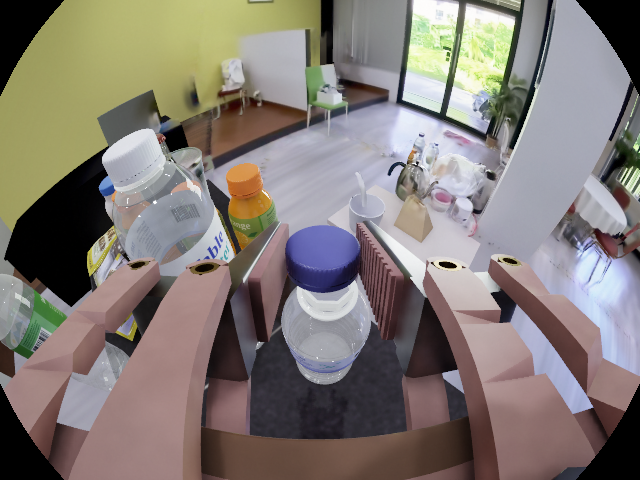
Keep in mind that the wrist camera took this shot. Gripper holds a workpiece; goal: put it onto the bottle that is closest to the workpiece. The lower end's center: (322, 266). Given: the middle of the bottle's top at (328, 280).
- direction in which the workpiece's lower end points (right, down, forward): [0.01, 0.81, 0.58]
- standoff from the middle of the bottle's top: 12 mm
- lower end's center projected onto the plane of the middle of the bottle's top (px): (322, 280)
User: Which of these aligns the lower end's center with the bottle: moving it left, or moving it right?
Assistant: right
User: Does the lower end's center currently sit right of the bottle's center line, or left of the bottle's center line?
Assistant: left
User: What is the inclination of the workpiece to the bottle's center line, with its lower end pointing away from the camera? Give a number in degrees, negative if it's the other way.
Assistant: -14
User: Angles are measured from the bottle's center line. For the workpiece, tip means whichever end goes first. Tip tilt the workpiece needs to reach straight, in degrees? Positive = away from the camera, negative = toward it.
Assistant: +14°
